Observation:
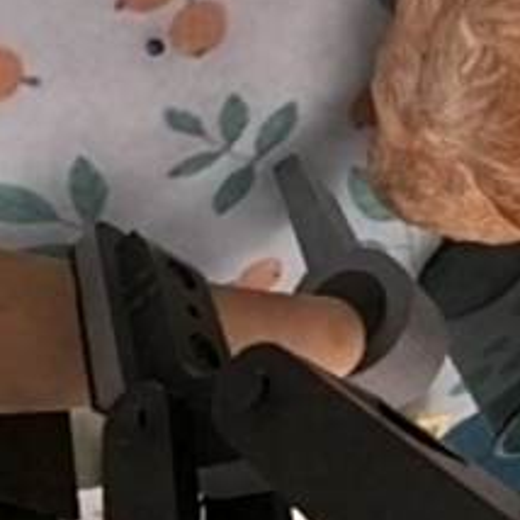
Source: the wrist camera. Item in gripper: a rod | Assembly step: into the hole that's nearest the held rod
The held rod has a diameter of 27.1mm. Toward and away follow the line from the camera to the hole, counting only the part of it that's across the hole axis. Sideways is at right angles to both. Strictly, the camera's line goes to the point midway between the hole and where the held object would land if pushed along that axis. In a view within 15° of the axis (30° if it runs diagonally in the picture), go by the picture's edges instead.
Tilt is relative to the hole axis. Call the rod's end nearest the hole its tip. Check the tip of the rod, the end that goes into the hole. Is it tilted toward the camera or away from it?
Away from it

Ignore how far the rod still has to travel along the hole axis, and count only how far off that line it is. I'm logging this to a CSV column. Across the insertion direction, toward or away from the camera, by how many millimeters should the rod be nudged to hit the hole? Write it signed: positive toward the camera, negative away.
-8.5

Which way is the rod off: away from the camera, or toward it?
toward

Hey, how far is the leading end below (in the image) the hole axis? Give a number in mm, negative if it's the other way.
11.3

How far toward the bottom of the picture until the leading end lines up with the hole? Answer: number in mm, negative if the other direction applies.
-11.3
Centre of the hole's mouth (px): x=345, y=311
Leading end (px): x=325, y=339
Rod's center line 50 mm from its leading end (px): x=255, y=340
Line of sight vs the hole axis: 33.5 degrees
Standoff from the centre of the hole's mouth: 10.6 mm
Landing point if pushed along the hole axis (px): x=339, y=350
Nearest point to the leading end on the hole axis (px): x=332, y=299
